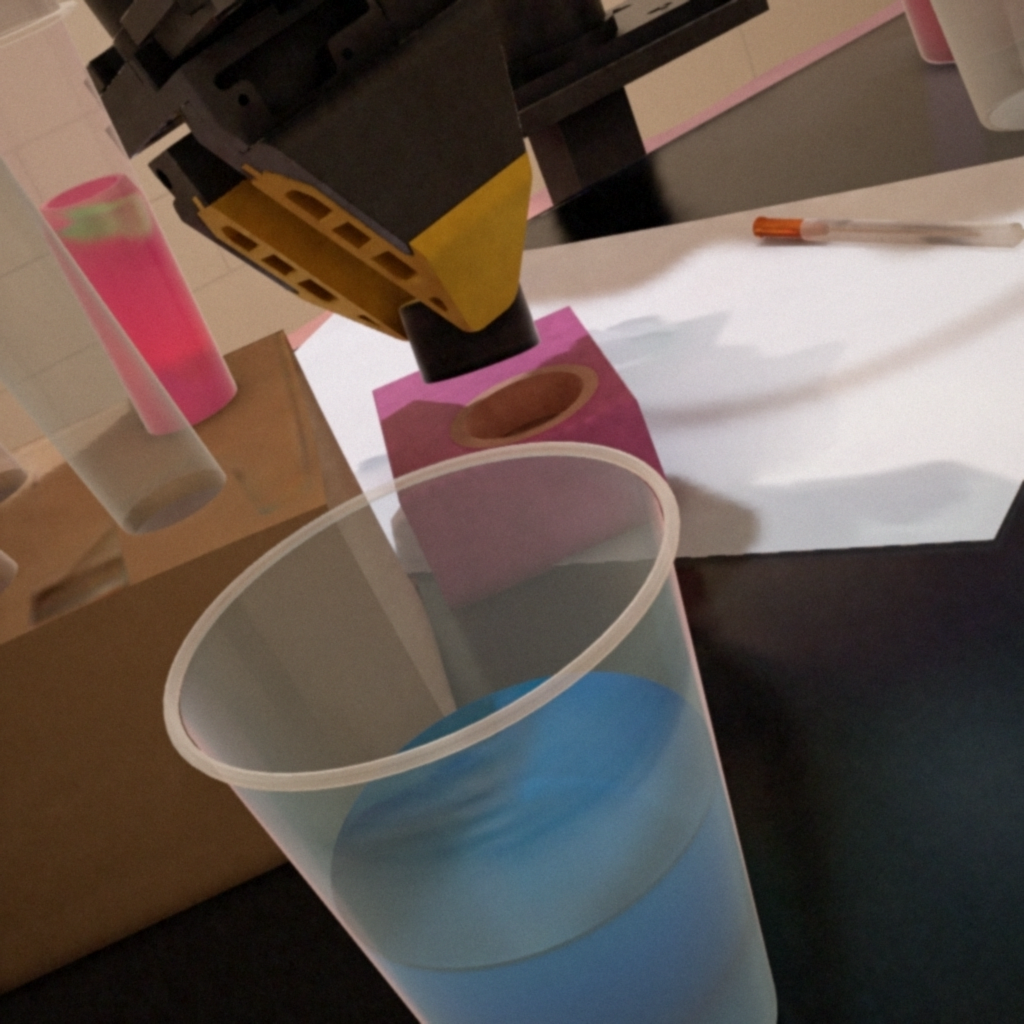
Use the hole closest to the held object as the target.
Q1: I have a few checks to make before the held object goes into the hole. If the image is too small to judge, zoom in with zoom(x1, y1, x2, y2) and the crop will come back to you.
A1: zoom(360, 240, 660, 540)
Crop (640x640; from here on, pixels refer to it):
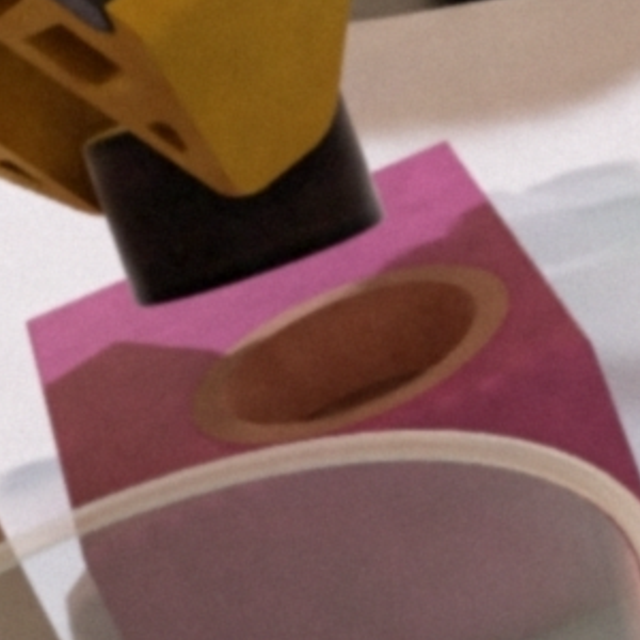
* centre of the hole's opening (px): [348, 351]
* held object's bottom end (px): [261, 261]
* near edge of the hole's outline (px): [370, 402]
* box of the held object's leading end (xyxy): [136, 216, 386, 307]
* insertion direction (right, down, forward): [0.36, 0.82, 0.45]
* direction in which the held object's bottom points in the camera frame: [0.33, 0.92, 0.19]
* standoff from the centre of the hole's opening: 12.7 mm
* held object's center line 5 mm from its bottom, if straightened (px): [245, 224]
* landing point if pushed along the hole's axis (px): [300, 355]
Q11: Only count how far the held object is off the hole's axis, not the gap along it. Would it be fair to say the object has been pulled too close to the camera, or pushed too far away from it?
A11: pushed
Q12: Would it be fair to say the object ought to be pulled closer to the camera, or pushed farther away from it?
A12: pulled
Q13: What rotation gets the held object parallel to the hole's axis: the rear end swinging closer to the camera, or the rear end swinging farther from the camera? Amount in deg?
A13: 16 degrees closer
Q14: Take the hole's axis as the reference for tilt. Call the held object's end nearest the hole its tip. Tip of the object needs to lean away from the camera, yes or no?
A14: Yes
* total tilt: 16 degrees
